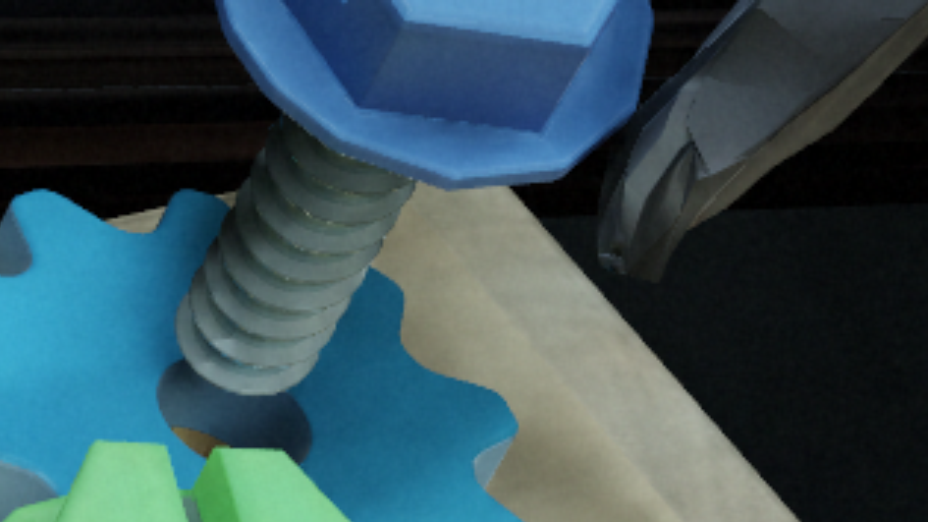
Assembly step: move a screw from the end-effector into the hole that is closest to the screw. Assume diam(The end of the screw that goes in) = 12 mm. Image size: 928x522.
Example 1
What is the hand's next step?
Tilt the screw's top 14° to the far side, pivoting on its bottom. Shift the screw 2.6 mm right and 2.8 mm to the near side. Then guide it straight in.

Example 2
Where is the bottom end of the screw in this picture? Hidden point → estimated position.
(233, 345)

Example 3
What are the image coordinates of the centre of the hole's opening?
(234, 414)

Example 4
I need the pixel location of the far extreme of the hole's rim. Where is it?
(258, 368)

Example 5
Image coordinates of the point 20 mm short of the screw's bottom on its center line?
(309, 205)

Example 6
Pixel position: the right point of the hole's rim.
(308, 452)

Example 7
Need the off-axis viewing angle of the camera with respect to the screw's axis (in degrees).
38

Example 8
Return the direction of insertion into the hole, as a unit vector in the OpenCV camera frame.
[-0.36, 0.68, 0.64]

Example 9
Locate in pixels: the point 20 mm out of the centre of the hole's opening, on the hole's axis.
(329, 235)

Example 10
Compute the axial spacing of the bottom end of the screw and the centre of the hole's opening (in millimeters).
3.9

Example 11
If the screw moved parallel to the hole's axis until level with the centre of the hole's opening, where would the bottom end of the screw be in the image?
(215, 379)

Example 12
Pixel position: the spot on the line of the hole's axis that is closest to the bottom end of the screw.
(252, 380)

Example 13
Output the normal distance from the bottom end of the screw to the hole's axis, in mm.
3.8
